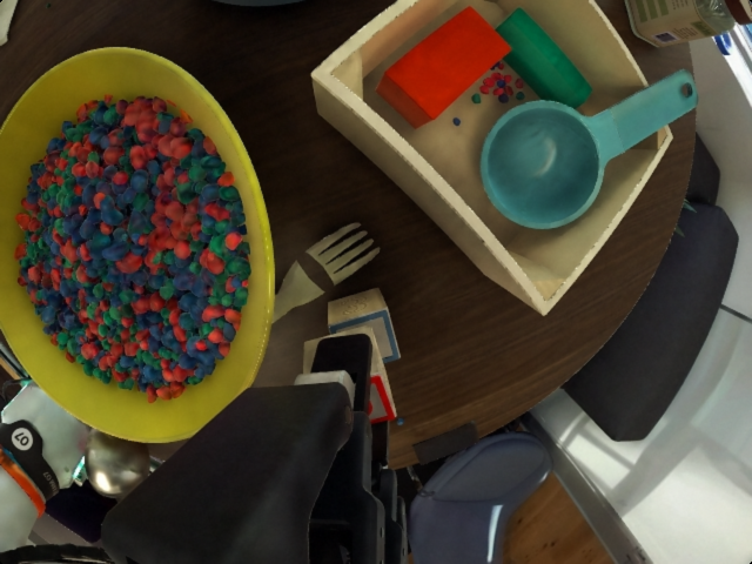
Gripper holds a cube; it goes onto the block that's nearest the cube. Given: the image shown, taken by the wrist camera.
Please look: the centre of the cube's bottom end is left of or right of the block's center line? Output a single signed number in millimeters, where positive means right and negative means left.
-9.8
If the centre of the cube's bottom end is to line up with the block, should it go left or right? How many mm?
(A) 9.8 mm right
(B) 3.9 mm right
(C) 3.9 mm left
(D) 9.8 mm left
A
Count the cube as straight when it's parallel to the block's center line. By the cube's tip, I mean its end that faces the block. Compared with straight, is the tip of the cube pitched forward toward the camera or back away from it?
The tip is pitched forward toward the camera.
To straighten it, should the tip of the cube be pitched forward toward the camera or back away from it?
The tip should be pitched back away from the camera.
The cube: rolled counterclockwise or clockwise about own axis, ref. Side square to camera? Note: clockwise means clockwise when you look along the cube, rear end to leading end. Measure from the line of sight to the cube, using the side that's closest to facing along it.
counterclockwise
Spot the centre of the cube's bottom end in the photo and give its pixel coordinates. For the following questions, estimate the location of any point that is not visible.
(346, 356)
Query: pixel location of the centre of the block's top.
(365, 343)
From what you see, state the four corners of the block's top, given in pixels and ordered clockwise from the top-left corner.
(328, 327), (387, 309), (400, 358), (346, 374)
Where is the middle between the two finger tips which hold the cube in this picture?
(355, 368)
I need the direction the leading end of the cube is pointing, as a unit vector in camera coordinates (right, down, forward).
[-0.15, -0.50, 0.85]
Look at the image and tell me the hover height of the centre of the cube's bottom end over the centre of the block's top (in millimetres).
10.1 mm
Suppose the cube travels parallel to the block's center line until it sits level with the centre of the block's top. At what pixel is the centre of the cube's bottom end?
(345, 345)
